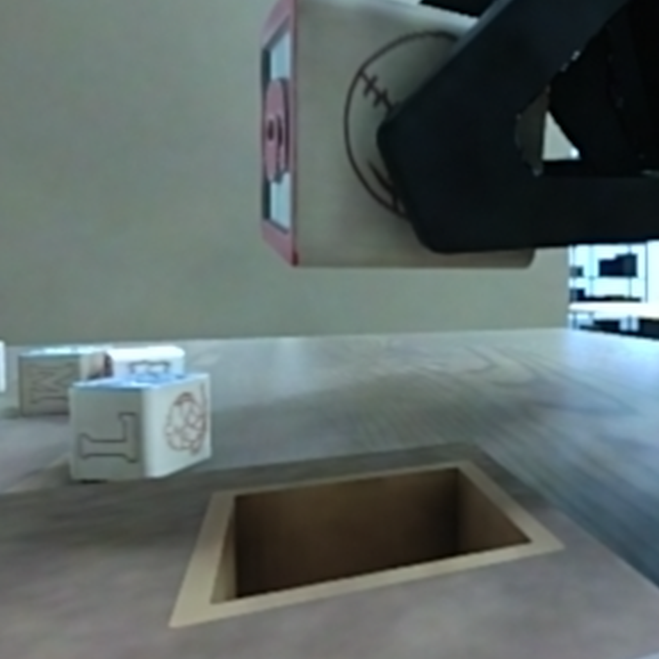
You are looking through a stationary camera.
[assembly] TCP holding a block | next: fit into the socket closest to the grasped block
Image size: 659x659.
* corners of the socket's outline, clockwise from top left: (233, 495), (457, 466), (534, 542), (208, 605)

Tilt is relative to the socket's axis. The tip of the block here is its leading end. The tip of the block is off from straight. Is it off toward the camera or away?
away

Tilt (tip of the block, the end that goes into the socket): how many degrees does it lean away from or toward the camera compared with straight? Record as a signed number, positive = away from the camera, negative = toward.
10°
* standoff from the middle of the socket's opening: 33.2 mm
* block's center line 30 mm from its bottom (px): (399, 29)
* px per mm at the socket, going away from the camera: 2.9
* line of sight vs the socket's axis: 70°

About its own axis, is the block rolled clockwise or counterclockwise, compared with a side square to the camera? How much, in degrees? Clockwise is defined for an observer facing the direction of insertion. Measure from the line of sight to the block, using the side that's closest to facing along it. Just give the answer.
counterclockwise, 17°
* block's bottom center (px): (390, 256)

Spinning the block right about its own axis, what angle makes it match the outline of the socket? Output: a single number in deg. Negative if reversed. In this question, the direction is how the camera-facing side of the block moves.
-8
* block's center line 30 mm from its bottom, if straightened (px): (388, 40)
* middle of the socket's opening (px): (368, 516)

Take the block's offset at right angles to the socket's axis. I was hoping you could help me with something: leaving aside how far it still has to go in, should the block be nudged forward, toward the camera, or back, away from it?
forward

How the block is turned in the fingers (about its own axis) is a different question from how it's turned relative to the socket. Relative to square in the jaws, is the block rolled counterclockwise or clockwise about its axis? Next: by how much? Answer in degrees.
clockwise, 2°
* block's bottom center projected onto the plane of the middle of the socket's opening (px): (393, 488)
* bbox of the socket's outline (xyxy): [208, 466, 534, 605]
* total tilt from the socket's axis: 10°
